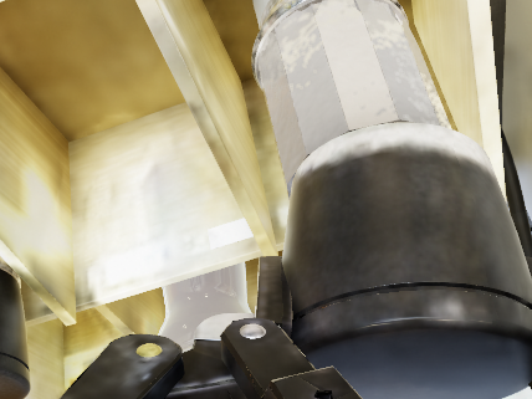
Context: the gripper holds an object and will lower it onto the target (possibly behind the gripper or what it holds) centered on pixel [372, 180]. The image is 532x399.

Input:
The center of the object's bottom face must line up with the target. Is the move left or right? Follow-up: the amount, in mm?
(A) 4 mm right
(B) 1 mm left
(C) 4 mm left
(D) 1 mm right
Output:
C
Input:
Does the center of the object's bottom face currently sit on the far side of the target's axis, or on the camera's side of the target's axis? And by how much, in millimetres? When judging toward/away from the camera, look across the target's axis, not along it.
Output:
13 mm to the camera's side
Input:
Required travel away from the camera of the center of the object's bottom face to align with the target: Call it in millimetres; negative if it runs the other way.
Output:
+13
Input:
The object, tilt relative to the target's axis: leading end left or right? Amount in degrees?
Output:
11° right
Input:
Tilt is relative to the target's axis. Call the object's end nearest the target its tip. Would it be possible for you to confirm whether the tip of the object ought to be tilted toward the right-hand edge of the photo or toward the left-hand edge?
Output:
It ought to be tilted toward the left-hand edge.
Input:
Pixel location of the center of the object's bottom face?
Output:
[390, 185]
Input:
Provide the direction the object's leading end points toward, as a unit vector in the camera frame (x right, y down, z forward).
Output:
[0.01, -0.87, 0.48]
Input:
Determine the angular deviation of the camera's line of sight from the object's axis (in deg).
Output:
55
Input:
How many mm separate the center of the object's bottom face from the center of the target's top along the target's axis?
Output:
12 mm
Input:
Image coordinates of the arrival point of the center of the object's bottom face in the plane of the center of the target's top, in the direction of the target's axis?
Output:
[378, 149]
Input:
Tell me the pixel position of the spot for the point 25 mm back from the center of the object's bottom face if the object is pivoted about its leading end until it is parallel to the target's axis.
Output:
[418, 270]
